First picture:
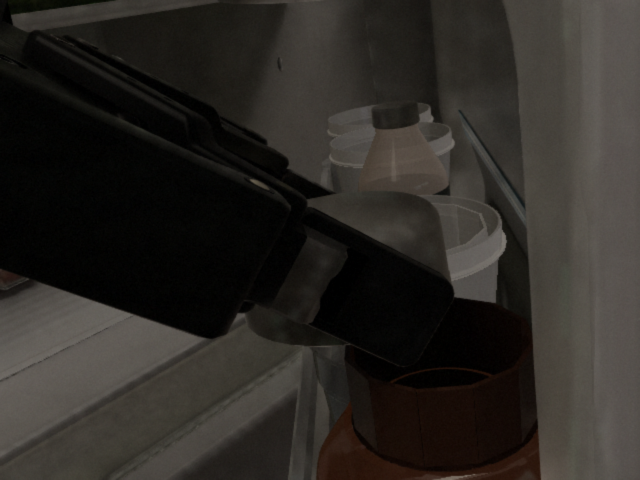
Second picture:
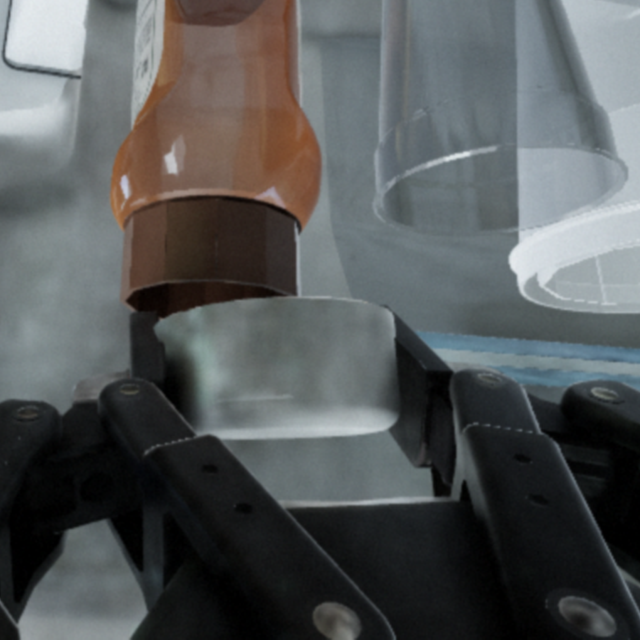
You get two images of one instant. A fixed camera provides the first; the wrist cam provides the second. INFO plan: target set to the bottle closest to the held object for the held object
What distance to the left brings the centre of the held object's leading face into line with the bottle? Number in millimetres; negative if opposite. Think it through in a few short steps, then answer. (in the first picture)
Leading end at [348, 301], bottle at [436, 338]
Gap along the axis ≈ 8.9 mm
Pushed straight on, it lands at [352, 331]
Its miss has a component of 83.0 px to the left
Scale that way ≈ 3.88 px/mm
Offset = 83.0 / 3.88 = 21.4 mm
=> -21.4
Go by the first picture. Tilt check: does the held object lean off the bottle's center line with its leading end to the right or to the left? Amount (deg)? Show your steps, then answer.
Leading end at [348, 301]
20 mm back along its center line: [337, 228]
If it were straight, that would be at [338, 229]
The difference has a component of 1.4 px to the left
At about 3.96 px/mm, that's 1.4 / 3.96 = 0.4 mm
Its rear end leans asin(0.4 / 20) = 1° that way, so its leading end points to the right
=> 1 degree right
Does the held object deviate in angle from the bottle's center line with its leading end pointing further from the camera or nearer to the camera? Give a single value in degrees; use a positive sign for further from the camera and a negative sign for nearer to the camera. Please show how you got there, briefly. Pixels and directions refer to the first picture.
If it were straight, the held object would be seen about 65° from end-on
It's seen about 69° from end-on
Its rear end leans 69 - 65 = 4° further from the camera, so its leading end points nearer to the camera
=> -4
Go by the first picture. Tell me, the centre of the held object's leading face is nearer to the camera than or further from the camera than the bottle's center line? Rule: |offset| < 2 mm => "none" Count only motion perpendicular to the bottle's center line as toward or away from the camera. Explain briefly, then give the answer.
The first picture: leading end at [348, 301], bottle at [436, 338]
The second picture: leading end at [269, 325], bottle at [209, 305]
Let g be the gap along the axis, d the offset away from the first picture's camera, and s the offset to the right in the first picture
s ≈ -21.4 mm
In the first picture it looks 11.1 mm out along the axis: 0.88 g + 0.48 d + 0.03 s = 11.1
In the second picture it looks 14.0 mm across the axis (right is positive): 0.96 d - 0.28 s = 14.0
Solving: g = 8.8 mm, d = 8.3 mm
=> Further
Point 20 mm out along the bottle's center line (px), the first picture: [430, 265]
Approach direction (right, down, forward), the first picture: [0.13, 0.93, 0.34]
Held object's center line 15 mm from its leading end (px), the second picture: [274, 391]
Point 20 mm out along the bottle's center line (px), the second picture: [207, 381]
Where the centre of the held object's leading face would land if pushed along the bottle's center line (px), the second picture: [268, 288]
